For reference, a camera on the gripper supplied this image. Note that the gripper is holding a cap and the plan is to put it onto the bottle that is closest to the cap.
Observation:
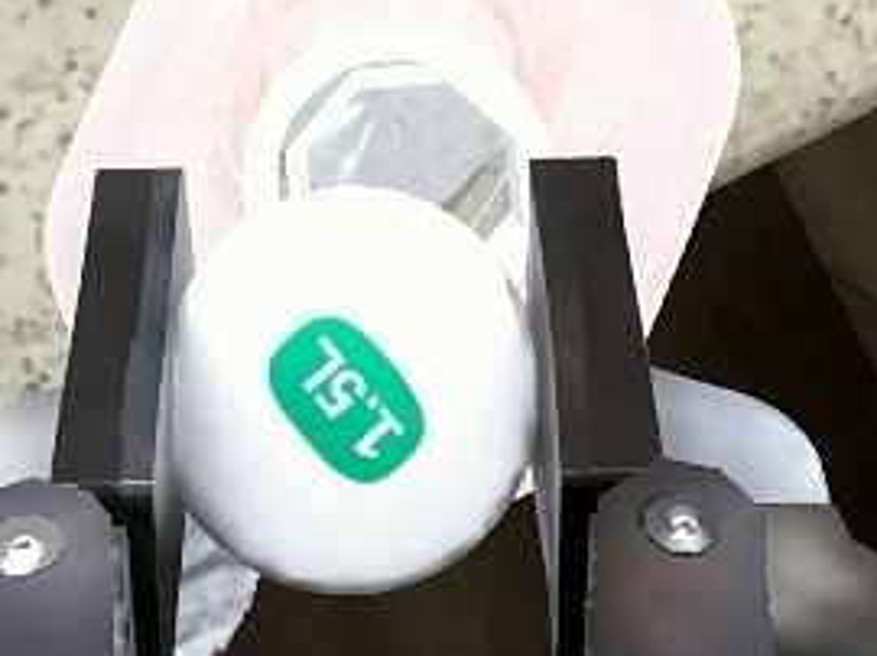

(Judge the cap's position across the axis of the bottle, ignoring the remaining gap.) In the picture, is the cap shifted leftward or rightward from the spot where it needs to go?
It's shifted leftward.
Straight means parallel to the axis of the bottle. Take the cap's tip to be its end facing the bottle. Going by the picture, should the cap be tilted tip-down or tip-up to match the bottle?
tip-up
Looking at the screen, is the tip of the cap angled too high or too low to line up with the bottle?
Too low
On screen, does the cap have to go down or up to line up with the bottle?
Up
